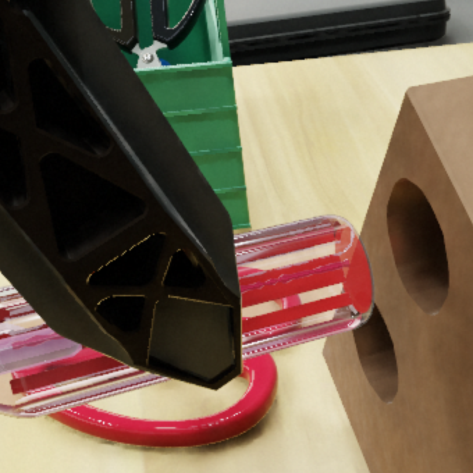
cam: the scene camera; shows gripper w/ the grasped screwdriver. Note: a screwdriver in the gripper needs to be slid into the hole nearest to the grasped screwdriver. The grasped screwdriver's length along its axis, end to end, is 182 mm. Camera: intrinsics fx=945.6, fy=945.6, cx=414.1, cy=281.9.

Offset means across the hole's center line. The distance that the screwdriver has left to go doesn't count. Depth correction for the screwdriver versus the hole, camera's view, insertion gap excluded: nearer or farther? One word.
nearer
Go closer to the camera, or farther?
Closer.
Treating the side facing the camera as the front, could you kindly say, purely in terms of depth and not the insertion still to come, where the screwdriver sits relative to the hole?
Behind it
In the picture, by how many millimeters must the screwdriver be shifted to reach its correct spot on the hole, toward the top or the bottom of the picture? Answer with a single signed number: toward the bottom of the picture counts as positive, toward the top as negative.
-0.9 mm
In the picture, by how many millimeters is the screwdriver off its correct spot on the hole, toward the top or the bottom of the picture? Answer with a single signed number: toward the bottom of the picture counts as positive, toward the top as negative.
+0.9 mm
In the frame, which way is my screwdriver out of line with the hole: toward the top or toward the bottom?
bottom
